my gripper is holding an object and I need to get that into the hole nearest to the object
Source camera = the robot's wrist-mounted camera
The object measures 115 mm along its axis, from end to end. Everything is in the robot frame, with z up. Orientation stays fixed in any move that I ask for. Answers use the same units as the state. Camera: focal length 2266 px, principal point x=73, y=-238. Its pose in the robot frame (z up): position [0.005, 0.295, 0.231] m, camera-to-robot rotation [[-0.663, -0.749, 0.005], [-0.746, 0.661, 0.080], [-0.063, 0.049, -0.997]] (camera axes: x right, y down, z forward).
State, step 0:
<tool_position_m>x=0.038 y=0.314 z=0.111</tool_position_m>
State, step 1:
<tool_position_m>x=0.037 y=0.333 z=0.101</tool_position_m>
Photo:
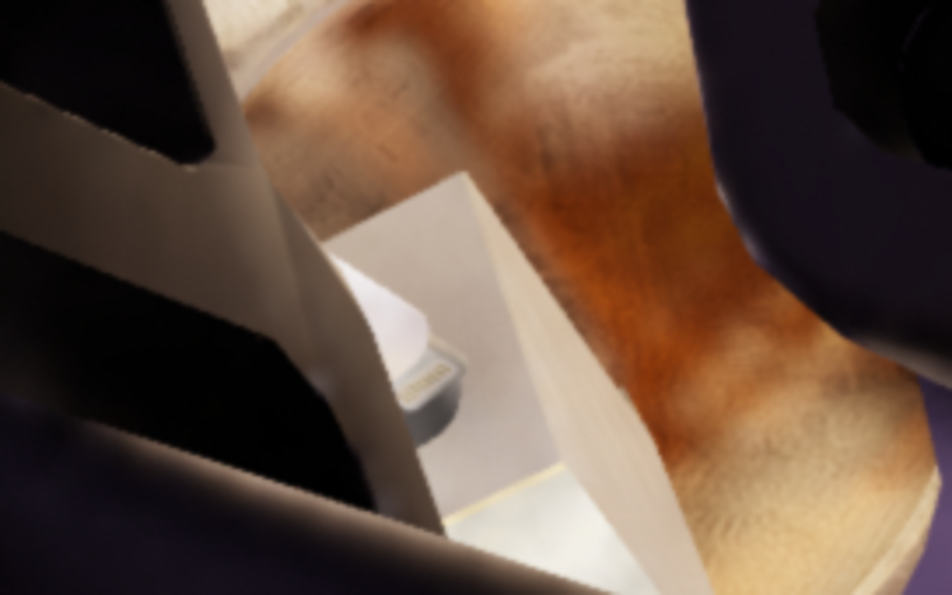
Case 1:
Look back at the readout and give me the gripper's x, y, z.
x=0.037 y=0.333 z=0.101
